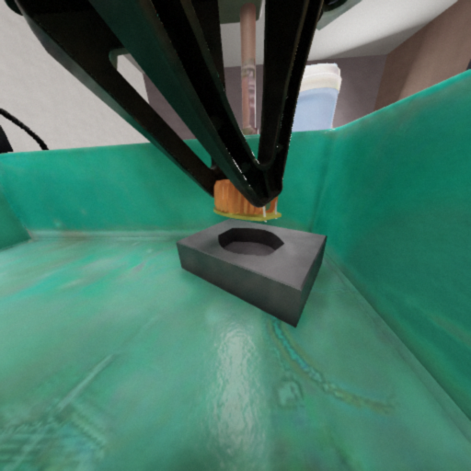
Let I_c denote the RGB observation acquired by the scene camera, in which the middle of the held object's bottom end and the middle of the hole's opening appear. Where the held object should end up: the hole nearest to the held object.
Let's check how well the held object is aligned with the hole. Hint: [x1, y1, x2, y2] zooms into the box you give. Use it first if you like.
[190, 140, 330, 280]
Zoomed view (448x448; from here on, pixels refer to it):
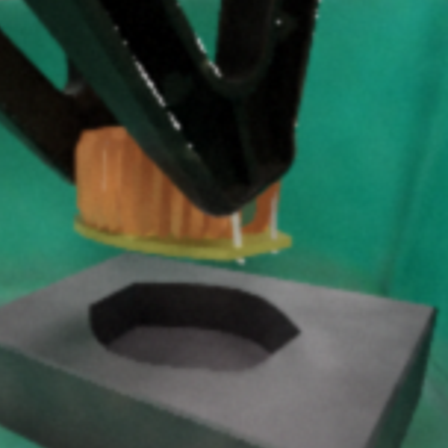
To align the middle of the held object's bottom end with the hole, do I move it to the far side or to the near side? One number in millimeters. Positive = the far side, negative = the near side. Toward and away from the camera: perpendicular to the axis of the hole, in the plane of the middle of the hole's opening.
-2.4
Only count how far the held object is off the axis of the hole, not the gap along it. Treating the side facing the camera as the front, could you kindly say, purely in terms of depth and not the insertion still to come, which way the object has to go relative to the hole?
Toward the front
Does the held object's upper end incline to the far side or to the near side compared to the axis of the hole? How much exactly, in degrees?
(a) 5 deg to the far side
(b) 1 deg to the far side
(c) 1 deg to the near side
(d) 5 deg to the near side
a
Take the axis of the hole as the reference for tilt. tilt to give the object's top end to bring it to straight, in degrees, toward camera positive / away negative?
+5°
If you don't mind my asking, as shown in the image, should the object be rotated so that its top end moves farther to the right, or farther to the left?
Its top end should move 5° farther to the left.
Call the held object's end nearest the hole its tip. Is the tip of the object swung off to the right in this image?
No.
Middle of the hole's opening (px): [186, 318]
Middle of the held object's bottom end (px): [171, 236]
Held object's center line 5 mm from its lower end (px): [173, 205]
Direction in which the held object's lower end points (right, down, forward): [-0.04, 0.94, 0.33]
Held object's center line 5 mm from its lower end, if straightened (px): [170, 205]
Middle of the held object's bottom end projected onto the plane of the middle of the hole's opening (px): [174, 312]
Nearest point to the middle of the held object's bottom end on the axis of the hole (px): [185, 240]
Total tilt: 7 deg
